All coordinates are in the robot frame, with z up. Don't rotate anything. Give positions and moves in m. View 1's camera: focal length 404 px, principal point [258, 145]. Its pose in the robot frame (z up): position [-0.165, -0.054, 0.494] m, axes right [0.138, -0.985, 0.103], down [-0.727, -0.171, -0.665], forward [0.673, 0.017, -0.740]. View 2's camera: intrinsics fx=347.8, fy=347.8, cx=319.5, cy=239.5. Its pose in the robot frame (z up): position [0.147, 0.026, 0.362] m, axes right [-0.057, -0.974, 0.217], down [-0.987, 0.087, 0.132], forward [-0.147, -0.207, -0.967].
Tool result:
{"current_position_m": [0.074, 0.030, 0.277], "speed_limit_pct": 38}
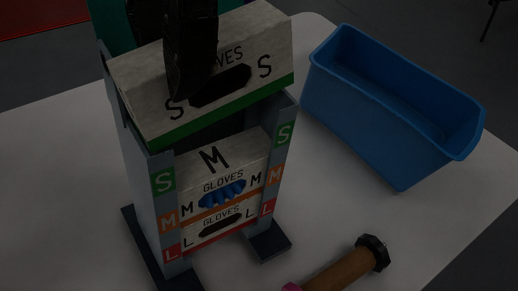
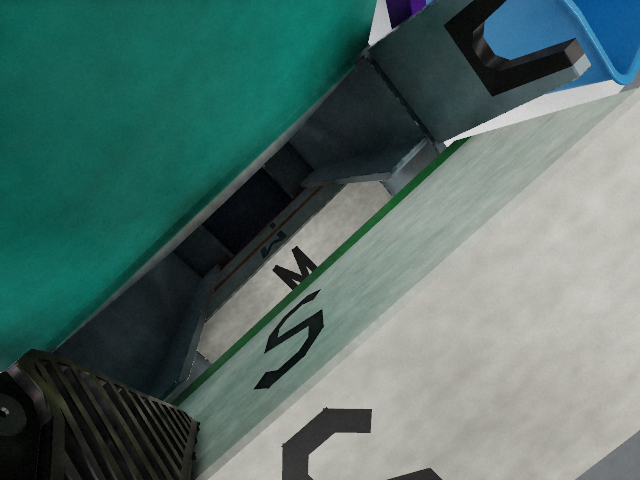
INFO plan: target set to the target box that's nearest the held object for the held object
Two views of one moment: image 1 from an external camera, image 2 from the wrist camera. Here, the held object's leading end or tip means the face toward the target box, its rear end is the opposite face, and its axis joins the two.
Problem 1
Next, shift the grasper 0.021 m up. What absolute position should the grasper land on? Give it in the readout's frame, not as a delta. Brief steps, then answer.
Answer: Now at [0.074, 0.030, 0.277]
Move by [0.000, 0.000, 0.021]
x: 0.074 + 0.000 = 0.074
y: 0.030 + 0.000 = 0.030
z: 0.277 + 0.021 = 0.298
=> [0.074, 0.030, 0.298]
